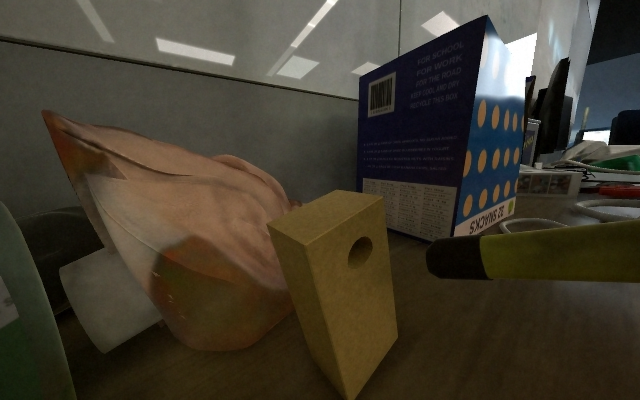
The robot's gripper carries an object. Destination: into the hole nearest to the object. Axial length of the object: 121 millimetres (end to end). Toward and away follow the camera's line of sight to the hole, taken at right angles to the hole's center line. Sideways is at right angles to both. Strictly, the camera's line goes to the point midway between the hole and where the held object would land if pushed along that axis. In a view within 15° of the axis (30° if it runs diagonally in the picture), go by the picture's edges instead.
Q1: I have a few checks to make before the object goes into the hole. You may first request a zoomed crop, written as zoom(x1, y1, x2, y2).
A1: zoom(240, 50, 590, 400)
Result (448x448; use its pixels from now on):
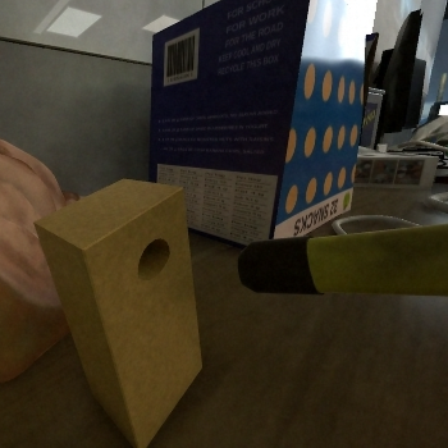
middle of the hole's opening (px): (154, 259)
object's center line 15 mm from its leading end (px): (326, 266)
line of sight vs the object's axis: 67°
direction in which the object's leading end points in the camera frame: [-0.62, 0.23, 0.75]
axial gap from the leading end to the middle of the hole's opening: 25 mm
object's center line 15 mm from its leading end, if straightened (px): (328, 295)
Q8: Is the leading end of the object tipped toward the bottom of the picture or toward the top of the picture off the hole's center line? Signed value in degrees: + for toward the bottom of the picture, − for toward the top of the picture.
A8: 20
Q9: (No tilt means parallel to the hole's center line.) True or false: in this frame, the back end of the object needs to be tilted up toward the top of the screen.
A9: False
